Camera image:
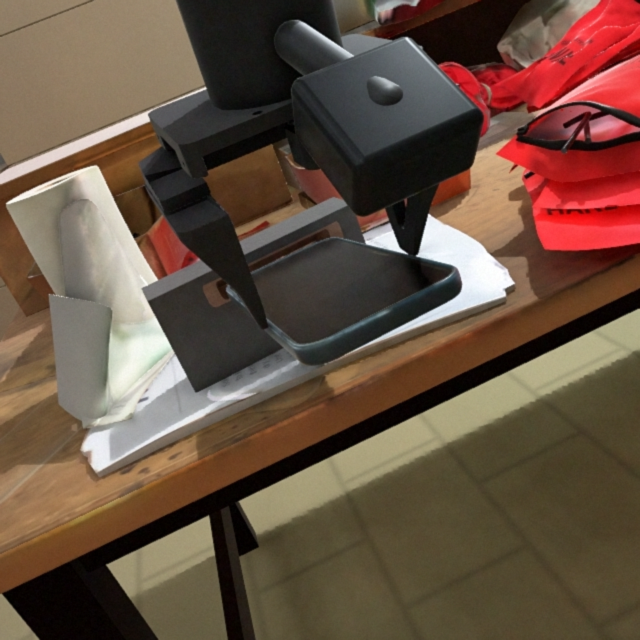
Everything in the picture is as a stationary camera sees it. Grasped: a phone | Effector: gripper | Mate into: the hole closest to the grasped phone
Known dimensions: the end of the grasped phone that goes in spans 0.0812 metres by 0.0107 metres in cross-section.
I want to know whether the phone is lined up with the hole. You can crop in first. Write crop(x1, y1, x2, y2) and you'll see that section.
crop(170, 140, 470, 440)
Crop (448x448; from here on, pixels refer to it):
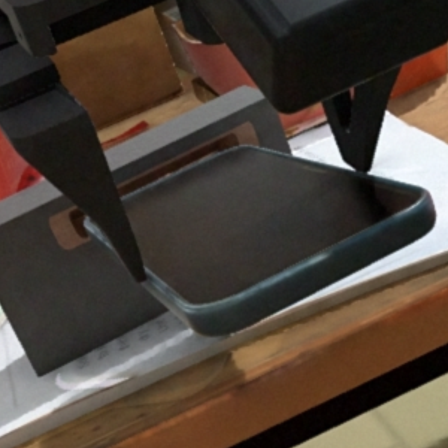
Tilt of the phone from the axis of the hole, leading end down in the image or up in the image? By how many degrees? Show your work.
Leading end at (164, 189)
50 mm back along its center line: (198, 205)
If it were straight, that would be at (203, 215)
The difference has a component of 10.9 px up in the image
At about 2.47 px/mm, that's 10.9 / 2.47 = 4.4 mm
Its back end leans asin(4.4 / 50) = 5° that way, so its leading end points down in the image
Answer: 5 degrees down
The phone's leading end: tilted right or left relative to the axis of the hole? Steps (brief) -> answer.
Leading end at (164, 189)
50 mm back along its center line: (198, 205)
If it were straight, that would be at (203, 215)
The difference has a component of 4.1 px left
At about 2.4 px/mm, that's 4.1 / 2.4 = 1.7 mm
Its back end leans asin(1.7 / 50) = 2° that way, so its leading end points right
Answer: Right
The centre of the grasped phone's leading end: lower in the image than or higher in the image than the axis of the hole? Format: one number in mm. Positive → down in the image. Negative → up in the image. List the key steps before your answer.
Leading end at (164, 189), hole at (158, 185)
Gap along the axis ≈ 8.6 mm
Pushed straight in, it lands at (158, 185)
Its miss has a component of 0.5 px up in the image
Scale that way ≈ 2.18 px/mm
Offset = 0.5 / 2.18 = 0.2 mm
Answer: -0.2
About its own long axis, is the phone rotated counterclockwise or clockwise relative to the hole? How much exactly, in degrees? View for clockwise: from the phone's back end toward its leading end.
1 degree clockwise
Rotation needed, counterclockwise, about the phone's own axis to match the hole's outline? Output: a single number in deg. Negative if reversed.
+1
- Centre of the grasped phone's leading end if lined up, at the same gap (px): (164, 189)
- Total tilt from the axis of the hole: 5 degrees
